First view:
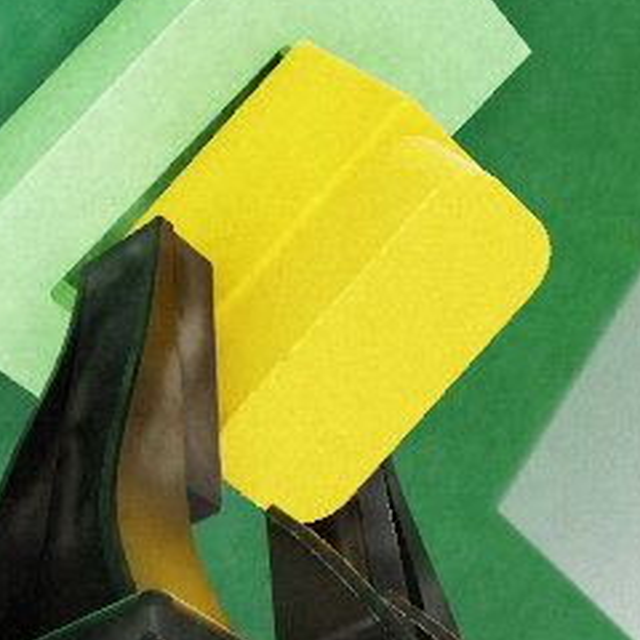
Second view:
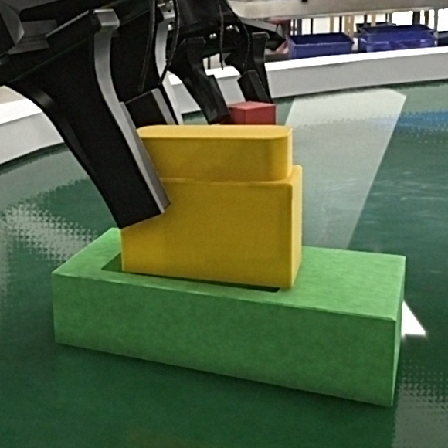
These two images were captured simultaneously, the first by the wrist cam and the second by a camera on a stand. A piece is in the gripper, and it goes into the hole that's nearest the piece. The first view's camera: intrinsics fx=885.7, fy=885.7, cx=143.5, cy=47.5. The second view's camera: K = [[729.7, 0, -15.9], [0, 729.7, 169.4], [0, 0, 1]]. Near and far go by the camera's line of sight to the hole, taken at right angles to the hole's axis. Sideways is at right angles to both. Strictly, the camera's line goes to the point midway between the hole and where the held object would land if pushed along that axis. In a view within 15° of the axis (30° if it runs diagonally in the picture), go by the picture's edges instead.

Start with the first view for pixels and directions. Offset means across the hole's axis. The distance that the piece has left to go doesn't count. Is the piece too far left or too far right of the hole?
right
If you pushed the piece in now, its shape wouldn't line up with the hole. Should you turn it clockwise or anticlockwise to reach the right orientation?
Turn it clockwise.
